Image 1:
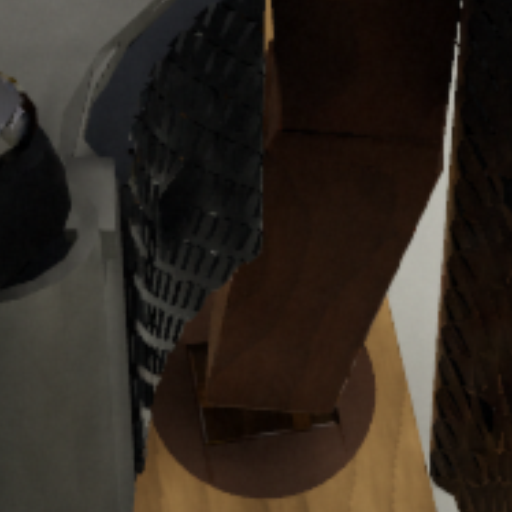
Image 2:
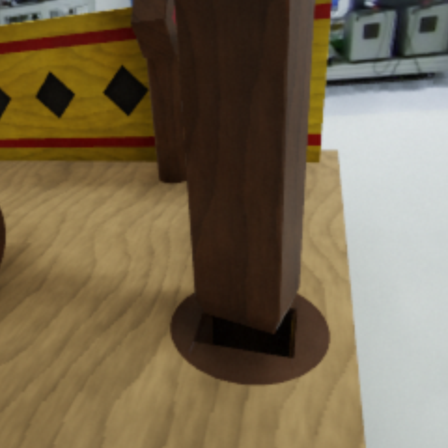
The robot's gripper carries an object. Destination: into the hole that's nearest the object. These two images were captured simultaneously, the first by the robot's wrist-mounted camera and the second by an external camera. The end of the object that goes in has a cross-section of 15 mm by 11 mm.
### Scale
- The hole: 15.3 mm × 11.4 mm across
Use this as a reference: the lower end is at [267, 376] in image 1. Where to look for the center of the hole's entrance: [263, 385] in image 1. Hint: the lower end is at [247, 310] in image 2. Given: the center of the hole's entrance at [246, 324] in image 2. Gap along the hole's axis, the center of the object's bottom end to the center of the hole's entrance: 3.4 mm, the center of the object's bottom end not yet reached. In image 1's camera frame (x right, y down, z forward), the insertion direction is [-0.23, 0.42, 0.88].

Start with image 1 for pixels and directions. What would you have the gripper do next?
Turn the object 14° counterclockwise, as seen from its back end. Then push it straight in.
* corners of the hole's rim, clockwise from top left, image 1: [190, 347], [317, 331], [335, 422], [206, 441]
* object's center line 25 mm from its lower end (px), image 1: [295, 289]
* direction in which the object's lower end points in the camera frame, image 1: [-0.22, 0.45, 0.87]
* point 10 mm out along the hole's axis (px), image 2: [246, 279]
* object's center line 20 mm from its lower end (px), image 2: [246, 208]
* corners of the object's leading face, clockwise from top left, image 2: [223, 287], [293, 305], [275, 337], [201, 314]
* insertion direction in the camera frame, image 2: [0.12, 0.88, 0.45]
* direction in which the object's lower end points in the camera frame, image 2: [0.12, 0.90, 0.42]
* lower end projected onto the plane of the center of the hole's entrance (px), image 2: [247, 324]
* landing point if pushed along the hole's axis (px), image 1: [264, 385]
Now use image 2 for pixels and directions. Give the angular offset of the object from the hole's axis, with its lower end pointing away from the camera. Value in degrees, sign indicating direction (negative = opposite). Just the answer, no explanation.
-2
